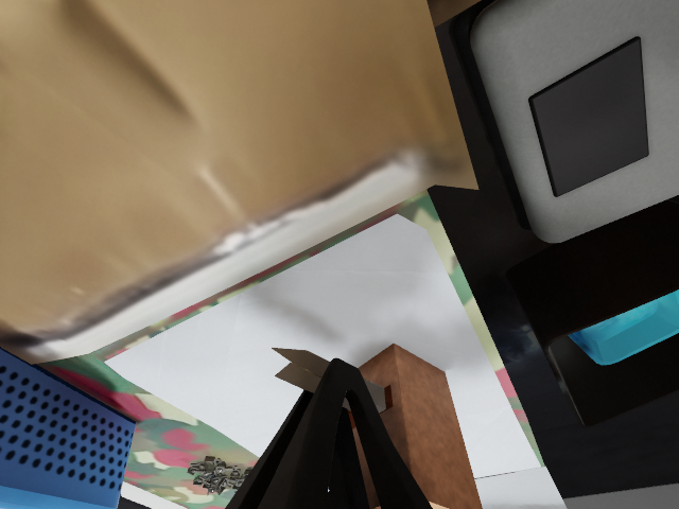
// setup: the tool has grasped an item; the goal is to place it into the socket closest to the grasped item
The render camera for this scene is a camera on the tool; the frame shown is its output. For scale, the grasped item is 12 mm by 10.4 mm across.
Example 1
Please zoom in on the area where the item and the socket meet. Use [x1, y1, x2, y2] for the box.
[290, 330, 430, 470]
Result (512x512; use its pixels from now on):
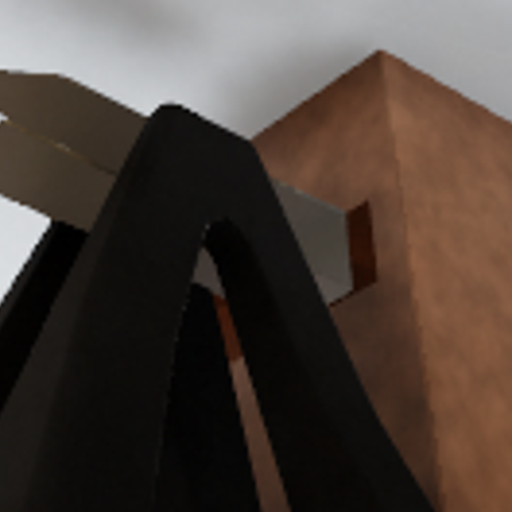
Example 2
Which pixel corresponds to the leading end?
[318, 269]
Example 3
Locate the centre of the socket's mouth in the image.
[340, 258]
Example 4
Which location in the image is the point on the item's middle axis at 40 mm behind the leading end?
[63, 151]
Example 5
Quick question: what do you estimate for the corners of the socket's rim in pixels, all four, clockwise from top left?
[305, 238], [369, 198], [378, 280], [310, 318]
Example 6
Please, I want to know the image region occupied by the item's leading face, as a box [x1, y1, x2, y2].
[285, 212, 354, 328]
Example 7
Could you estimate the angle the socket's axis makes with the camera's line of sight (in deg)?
51 degrees
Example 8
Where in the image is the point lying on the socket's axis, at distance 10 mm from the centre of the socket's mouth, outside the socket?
[284, 231]
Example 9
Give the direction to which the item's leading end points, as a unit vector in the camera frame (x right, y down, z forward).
[0.79, 0.51, 0.35]
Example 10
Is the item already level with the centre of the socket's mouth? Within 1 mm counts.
no
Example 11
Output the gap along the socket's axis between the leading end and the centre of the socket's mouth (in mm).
6.7 mm
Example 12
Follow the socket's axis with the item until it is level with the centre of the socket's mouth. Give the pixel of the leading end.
[356, 287]
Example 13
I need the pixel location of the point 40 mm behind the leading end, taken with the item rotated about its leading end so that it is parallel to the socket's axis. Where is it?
[63, 150]
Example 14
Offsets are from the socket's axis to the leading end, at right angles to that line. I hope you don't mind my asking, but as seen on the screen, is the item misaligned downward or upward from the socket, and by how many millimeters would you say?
Downward, 2.4 mm
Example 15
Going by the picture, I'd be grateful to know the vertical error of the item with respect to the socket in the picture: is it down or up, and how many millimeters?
Down, 2.4 mm
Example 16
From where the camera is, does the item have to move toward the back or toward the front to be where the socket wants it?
back
